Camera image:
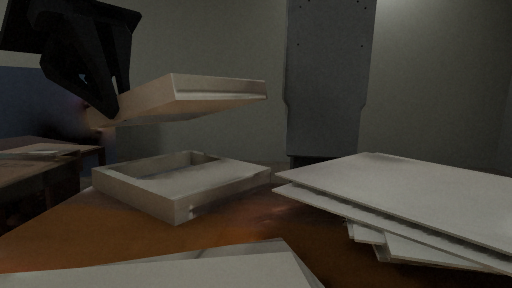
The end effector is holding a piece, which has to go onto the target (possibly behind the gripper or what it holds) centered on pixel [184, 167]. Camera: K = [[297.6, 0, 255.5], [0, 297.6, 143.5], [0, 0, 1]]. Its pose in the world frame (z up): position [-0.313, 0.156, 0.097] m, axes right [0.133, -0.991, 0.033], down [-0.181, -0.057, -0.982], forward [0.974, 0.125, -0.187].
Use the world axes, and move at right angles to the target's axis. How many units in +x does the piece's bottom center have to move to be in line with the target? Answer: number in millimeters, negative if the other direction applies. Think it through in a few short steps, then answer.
Move right ≈ 0.3 mm, along [0.36, -0.93, 0.00]
Move away from the camera ≈ -9.2 mm, along [0.93, 0.36, 0.00]
x: 0.3 × 0.36 + -9.2 × 0.93 = -8.4 mm
=> -8.4

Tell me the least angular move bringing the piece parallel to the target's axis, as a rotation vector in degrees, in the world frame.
[14, -7, 0]

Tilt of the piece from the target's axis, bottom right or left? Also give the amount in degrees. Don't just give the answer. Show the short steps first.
Bottom at [183, 113]
10 mm back along its center line: [181, 102]
If it were straight, that would be at [183, 102]
The difference has a component of 1.9 px left
At about 1.08 px/mm, that's 1.9 / 1.08 = 1.8 mm
Its rear end leans asin(1.8 / 10) = 10° that way, so its bottom points right
=> right, 10°

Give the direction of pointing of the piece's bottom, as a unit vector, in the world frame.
[-0.12, -0.24, -0.96]

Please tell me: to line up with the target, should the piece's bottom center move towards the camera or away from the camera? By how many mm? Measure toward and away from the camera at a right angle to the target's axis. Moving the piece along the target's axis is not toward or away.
Hard to tell from this view: probably between 14.0 mm towards and 1.0 mm away. A closer look or another angle would help.

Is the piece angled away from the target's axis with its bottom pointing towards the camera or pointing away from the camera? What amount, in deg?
towards, 12°

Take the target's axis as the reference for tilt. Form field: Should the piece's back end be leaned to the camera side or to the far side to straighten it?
The back end should be leaned 12° to the camera side.
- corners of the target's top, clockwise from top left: [90, 168], [190, 149], [271, 167], [174, 201]
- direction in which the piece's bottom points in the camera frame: [0.19, 0.98, 0.03]
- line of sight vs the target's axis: 75°

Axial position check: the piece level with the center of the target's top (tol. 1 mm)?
no
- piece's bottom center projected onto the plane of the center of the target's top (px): [184, 165]
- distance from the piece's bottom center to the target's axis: 9.3 mm
